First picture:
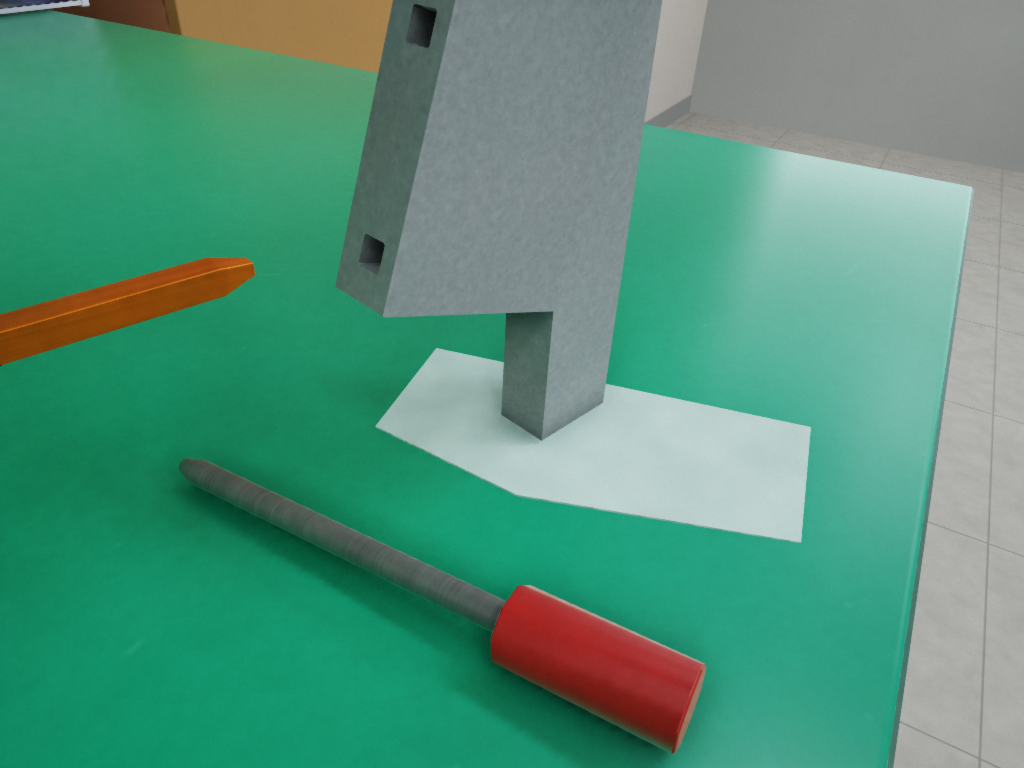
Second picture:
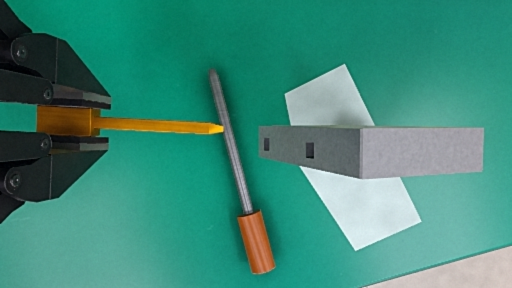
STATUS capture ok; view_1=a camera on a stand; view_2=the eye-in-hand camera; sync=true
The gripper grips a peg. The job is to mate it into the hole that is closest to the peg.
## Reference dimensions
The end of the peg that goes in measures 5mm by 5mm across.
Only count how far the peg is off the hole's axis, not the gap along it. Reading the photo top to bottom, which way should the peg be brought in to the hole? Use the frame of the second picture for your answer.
Toward the bottom
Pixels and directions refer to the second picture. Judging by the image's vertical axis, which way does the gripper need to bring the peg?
Down
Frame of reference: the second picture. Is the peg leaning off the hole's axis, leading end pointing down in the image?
yes
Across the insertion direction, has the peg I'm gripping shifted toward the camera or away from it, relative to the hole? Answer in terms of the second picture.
It has shifted away from the camera.
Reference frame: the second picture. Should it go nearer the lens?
Yes
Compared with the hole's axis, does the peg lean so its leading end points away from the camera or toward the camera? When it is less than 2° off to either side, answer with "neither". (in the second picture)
toward
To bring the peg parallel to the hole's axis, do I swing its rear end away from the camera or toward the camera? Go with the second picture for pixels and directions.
toward
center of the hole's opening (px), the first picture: (371,254)
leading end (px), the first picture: (251,266)
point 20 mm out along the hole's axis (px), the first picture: (268,249)
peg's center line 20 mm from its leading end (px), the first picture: (124,303)
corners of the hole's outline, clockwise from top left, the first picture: (364,233), (385,243), (378,275), (358,264)
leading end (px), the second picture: (223,128)
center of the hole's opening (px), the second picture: (266,144)
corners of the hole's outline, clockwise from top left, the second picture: (264,137), (269,138), (269,151), (264,150)
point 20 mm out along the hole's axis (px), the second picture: (223,145)
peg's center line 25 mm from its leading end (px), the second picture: (165,125)
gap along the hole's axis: 18.1 mm
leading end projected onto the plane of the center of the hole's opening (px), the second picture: (262,128)
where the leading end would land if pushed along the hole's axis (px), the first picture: (342,268)
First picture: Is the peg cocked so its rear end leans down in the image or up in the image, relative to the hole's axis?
down
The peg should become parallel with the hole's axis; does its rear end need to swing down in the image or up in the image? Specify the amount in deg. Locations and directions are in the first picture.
up, 17°
